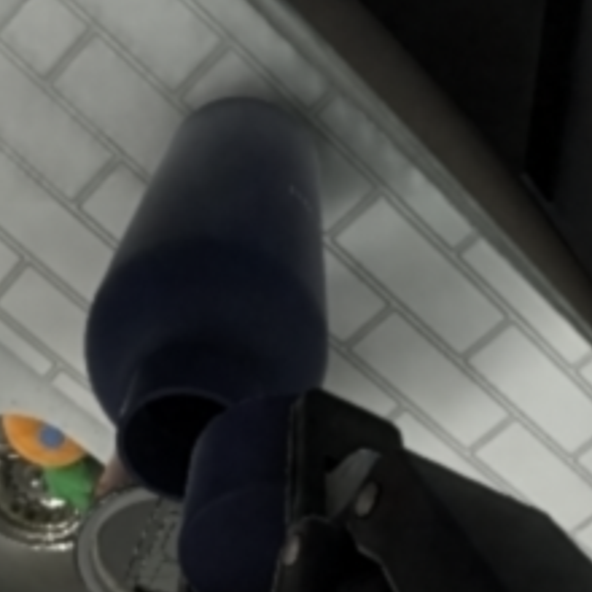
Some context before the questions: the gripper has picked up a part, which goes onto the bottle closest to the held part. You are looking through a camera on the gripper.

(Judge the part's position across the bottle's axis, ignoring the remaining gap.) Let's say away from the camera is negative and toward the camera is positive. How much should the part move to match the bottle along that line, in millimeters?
-17 mm

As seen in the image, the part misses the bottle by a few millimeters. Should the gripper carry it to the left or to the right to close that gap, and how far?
To the left, 24 mm

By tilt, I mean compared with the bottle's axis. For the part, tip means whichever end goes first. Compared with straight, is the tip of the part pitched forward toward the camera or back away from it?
The tip is pitched forward toward the camera.
